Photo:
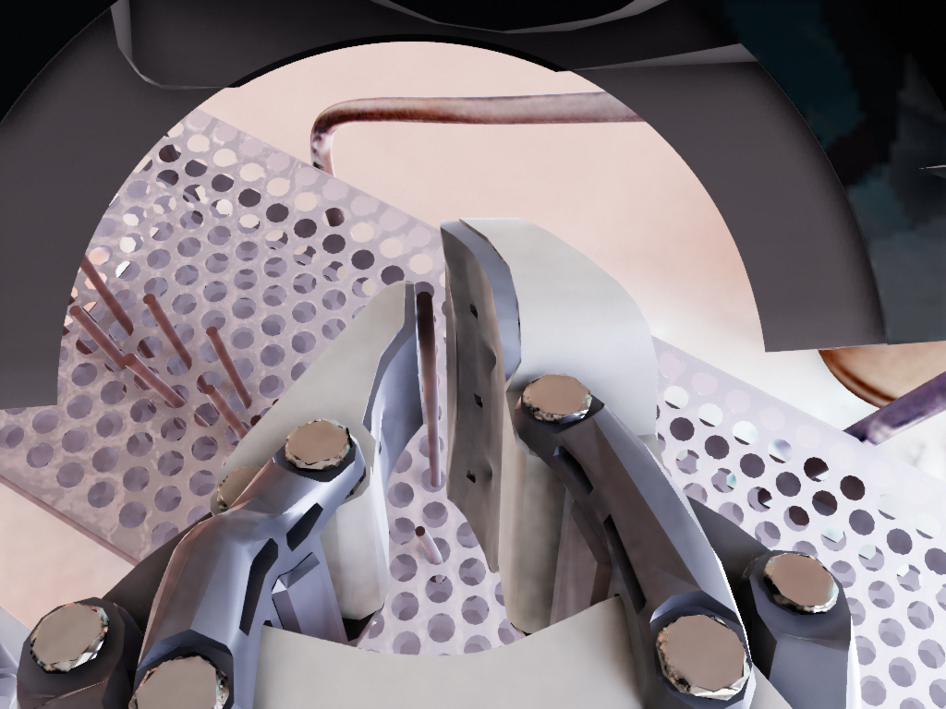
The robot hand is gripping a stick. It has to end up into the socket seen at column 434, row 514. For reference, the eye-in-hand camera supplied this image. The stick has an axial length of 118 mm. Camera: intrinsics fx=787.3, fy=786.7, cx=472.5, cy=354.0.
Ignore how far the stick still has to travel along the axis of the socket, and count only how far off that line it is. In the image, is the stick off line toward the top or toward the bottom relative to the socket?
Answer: Toward the top
